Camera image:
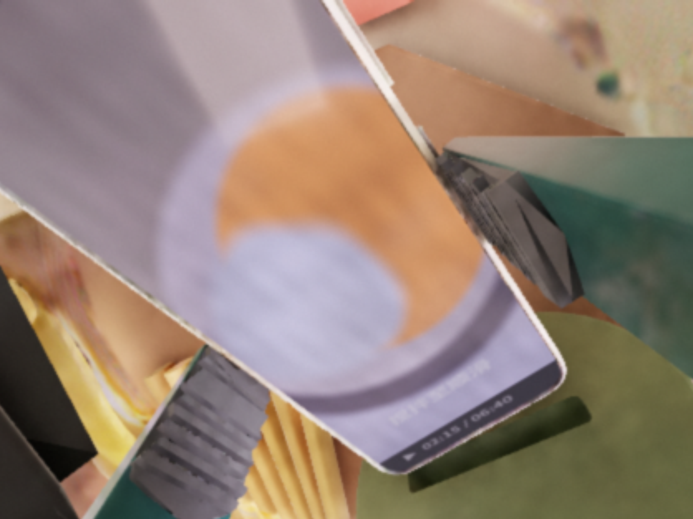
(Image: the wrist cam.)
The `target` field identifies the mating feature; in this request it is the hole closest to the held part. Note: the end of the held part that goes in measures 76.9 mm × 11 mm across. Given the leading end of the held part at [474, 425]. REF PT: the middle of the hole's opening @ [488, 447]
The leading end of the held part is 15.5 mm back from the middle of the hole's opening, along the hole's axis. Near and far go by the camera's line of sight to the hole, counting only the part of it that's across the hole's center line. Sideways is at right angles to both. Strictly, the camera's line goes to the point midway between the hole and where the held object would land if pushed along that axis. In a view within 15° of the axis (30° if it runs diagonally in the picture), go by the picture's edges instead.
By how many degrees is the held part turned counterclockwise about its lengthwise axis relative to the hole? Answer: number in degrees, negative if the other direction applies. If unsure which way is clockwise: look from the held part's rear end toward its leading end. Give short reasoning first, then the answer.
Across its leading end, its midline runs from [403, 466] to [556, 378]
Matched to the hole, that would run from [402, 457] to [561, 386]
So it's rolled about 7° counterclockwise
=> 7

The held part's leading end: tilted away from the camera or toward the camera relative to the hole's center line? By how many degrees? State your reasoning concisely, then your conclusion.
If it were straight, the held part would be seen about 40° from end-on
It's seen about 41° from end-on
Its rear end leans 41 - 40 = 1° away from the camera, so its leading end points toward the camera
=> Toward, 1°

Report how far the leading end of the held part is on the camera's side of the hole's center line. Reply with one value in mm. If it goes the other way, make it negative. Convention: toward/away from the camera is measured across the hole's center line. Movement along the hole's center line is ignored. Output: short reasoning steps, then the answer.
Leading end at [474, 425], hole at [488, 447]
Gap along the axis ≈ 15.5 mm
Pushed straight in, it lands at [494, 444]
Its miss has a component of 2.4 px toward the camera
Scale that way ≈ 2.27 px/mm
Offset = 2.4 / 2.27 = 1.1 mm
=> 1.1

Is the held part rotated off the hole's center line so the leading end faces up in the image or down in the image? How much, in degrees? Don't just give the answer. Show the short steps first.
Leading end at [474, 425]
50 mm back along its center line: [395, 343]
If it were straight, that would be at [393, 346]
The difference has a component of 3.5 px up in the image
At about 3.25 px/mm, that's 3.5 / 3.25 = 1.1 mm
Its rear end leans asin(1.1 / 50) = 1° that way, so its leading end points down in the image
=> Down, 1°
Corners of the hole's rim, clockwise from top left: [407, 468], [578, 393], [594, 419], [409, 494]
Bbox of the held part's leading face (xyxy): [403, 375, 560, 473]
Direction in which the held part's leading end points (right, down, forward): [0.61, 0.64, 0.46]
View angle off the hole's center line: 36°
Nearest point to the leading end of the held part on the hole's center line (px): [468, 428]
